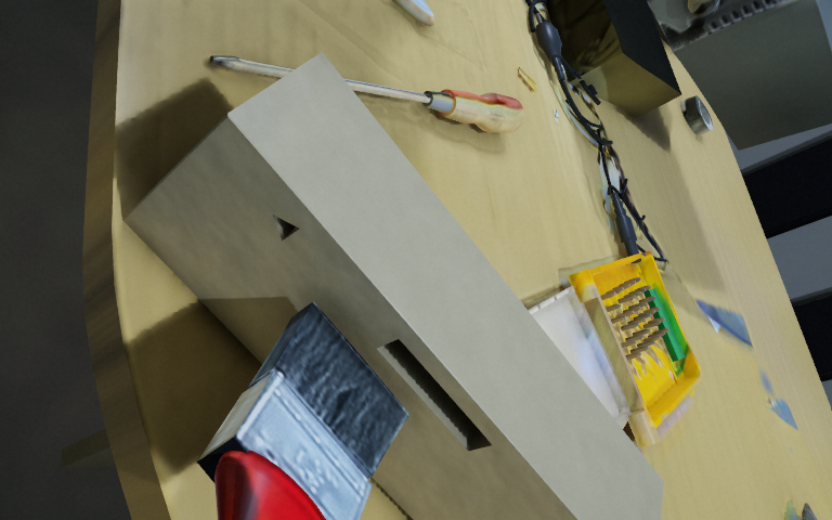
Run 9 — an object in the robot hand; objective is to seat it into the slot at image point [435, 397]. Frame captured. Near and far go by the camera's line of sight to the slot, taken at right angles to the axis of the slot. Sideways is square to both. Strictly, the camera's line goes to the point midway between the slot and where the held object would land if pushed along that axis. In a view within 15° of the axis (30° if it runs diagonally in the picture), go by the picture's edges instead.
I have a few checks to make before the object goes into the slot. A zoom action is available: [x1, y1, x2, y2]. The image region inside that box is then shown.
[160, 80, 600, 520]
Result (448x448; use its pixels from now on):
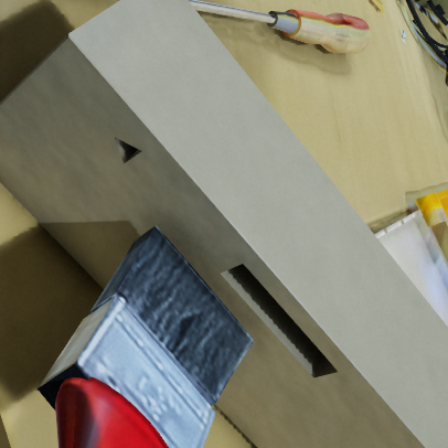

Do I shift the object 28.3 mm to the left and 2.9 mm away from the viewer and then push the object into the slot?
Not yet. That move goes the wrong way. Swing the object's rear end 5° to the left and 23° away from the viewer, pivoting on its leading end. Shift the object 28.3 mm to the right and 2.9 mm away from the viewer. Then push it straight in.
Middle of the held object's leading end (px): (195, 290)
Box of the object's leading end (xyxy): [134, 224, 254, 354]
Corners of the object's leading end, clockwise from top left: (134, 240), (156, 224), (254, 340), (232, 354)
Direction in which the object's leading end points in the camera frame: [0.13, -0.29, 0.95]
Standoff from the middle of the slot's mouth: 7.6 mm
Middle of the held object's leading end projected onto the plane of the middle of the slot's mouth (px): (205, 274)
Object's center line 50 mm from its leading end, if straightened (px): (109, 425)
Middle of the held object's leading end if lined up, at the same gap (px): (271, 340)
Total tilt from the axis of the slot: 23°
